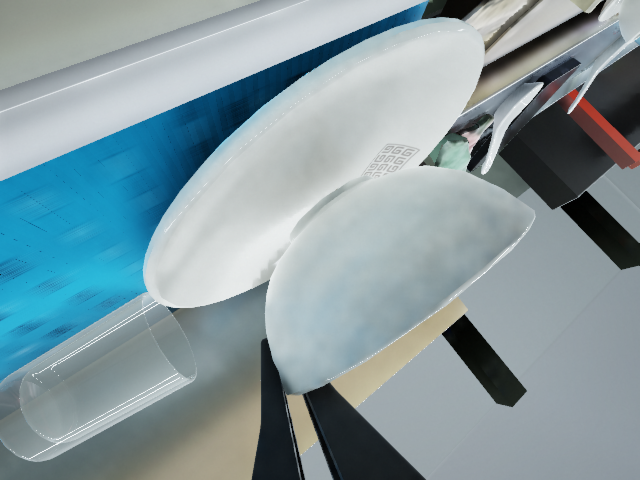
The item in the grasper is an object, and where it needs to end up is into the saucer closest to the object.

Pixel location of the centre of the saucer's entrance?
[328, 204]
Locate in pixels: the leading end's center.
[330, 210]
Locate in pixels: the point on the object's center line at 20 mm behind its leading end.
[358, 245]
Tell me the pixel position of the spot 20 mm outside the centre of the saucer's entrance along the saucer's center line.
[355, 239]
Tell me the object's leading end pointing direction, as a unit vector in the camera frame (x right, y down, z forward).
[-0.59, -0.79, 0.19]
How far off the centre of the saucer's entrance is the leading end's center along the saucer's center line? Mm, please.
3.0 mm
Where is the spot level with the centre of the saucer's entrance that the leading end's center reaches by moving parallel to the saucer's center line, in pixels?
[326, 204]
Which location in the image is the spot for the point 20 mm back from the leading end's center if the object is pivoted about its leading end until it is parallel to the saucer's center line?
[358, 245]
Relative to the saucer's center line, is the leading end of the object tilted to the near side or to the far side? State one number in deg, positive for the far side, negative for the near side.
-1
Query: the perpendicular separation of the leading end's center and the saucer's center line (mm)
1.6 mm
